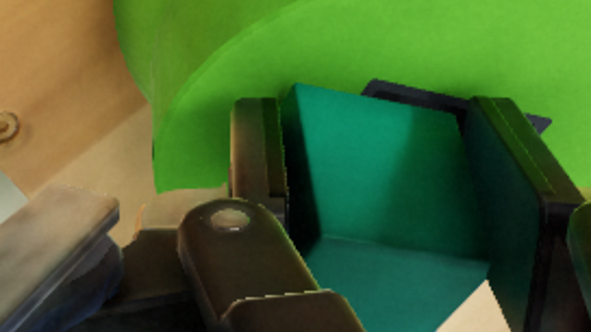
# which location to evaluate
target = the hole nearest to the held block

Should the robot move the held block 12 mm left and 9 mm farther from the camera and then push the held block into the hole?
No. That move goes the wrong way. Move the held block 12 mm right and 9 mm farther from the camera. Then guide it straight in.
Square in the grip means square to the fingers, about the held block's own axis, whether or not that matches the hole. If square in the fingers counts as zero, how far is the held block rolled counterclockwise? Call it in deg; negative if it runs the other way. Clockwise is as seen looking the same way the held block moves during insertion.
-18
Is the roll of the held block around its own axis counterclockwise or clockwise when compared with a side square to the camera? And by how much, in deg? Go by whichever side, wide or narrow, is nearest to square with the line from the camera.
clockwise, 32 degrees
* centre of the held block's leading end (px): [337, 152]
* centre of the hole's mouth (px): [414, 162]
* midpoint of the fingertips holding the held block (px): [362, 143]
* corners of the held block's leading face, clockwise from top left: [293, 79], [455, 112], [375, 214], [226, 190]
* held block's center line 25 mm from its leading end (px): [364, 281]
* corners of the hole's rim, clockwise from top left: [377, 89], [536, 125], [446, 224], [299, 197]
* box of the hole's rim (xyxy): [299, 89, 536, 224]
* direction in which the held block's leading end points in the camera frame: [-0.08, -0.70, 0.70]
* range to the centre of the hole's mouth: 18.8 cm
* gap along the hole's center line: 2 mm
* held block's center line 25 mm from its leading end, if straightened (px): [361, 281]
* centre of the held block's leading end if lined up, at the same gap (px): [416, 169]
